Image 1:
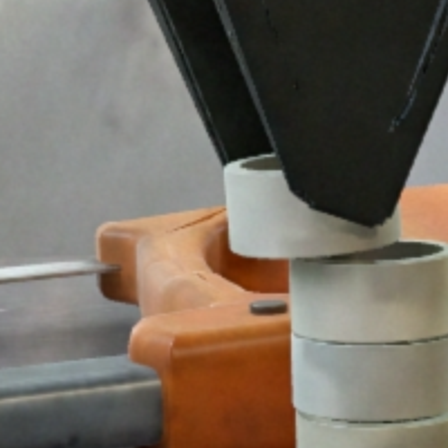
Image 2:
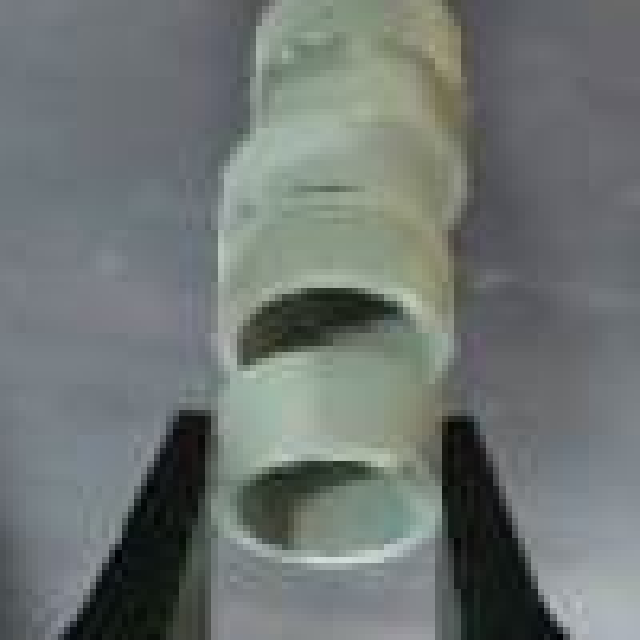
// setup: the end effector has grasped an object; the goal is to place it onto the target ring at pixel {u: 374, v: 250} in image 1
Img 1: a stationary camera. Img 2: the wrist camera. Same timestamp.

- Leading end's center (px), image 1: [316, 243]
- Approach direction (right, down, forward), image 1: [0.03, 0.99, 0.15]
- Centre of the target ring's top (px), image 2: [334, 349]
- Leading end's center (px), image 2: [332, 412]
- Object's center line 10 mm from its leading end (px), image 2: [329, 506]
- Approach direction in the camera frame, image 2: [-0.04, -0.78, 0.63]
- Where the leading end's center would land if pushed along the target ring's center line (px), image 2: [332, 400]
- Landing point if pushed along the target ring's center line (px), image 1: [316, 254]
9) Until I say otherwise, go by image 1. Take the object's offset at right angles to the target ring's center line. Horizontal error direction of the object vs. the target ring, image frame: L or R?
L
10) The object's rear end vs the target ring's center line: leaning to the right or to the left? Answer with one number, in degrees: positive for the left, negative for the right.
3
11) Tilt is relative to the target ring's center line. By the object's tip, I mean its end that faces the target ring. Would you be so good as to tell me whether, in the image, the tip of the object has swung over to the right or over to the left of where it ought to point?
It has swung 3° over to the right.
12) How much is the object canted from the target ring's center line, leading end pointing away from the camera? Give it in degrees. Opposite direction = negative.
1
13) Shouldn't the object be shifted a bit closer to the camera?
No
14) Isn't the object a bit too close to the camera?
Yes
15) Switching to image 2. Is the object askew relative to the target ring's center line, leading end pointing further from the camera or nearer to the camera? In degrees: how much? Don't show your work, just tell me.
3° nearer
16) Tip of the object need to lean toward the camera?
No
